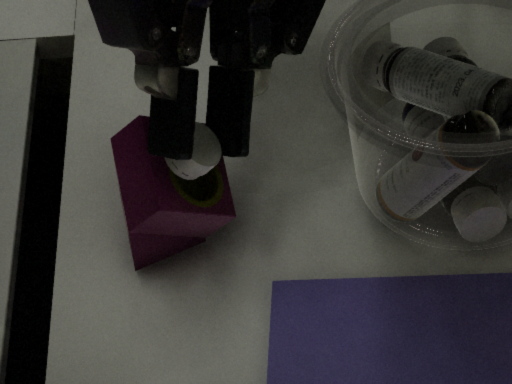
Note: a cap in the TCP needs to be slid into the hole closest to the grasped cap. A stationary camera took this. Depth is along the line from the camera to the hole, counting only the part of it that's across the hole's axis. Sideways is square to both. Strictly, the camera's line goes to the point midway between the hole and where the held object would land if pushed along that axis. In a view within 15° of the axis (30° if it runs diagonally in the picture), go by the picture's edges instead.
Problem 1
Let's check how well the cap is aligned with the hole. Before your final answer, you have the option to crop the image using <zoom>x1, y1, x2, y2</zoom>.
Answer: <zoom>110, 90, 250, 230</zoom>
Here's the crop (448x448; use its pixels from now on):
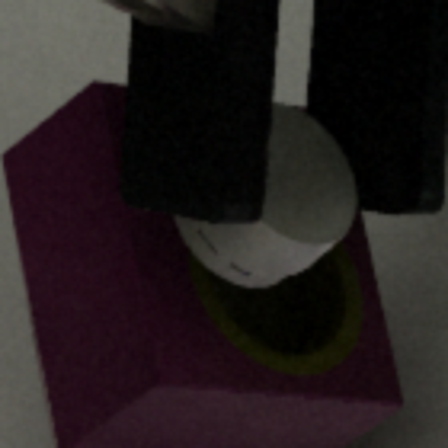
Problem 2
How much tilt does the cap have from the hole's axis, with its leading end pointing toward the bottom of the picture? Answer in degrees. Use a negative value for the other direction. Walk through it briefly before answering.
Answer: Leading end at (233, 218)
10 mm back along its center line: (277, 184)
If it were straight, that would be at (276, 185)
The difference has a component of 0.5 px toward the top of the picture
At about 7.65 px/mm, that's 0.5 / 7.65 = 0.1 mm
Its back end leans asin(0.1 / 10) = 1° that way, so its leading end points toward the bottom of the picture
Final answer: 1
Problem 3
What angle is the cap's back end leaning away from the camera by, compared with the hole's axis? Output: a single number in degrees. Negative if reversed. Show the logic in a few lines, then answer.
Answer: If it were straight, the cap would be seen about 45° from end-on
It's seen about 47° from end-on
Its back end leans 47 - 45 = 2° further from the camera, so its leading end points nearer to the camera
Final answer: 2
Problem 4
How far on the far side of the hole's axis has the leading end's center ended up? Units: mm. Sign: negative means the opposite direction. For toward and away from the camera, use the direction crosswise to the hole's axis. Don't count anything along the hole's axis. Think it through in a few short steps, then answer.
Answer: Leading end at (233, 218), hole at (276, 277)
Gap along the axis ≈ 7.0 mm
Pushed straight in, it lands at (204, 240)
Its miss has a component of 35.8 px nearer to the camera
Scale that way ≈ 5.33 px/mm
Offset = 35.8 / 5.33 = 6.7 mm
Final answer: -6.7
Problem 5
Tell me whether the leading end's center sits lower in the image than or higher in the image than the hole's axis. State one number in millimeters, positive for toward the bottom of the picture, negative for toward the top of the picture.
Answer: -9.7
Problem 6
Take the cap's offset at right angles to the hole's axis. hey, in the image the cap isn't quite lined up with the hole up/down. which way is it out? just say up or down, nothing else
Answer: up
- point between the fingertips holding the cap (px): (289, 208)
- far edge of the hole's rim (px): (324, 241)
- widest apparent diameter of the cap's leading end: 157 px
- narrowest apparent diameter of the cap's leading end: 107 px
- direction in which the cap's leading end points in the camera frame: [-0.61, 0.43, 0.67]
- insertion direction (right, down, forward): [-0.60, 0.41, 0.69]
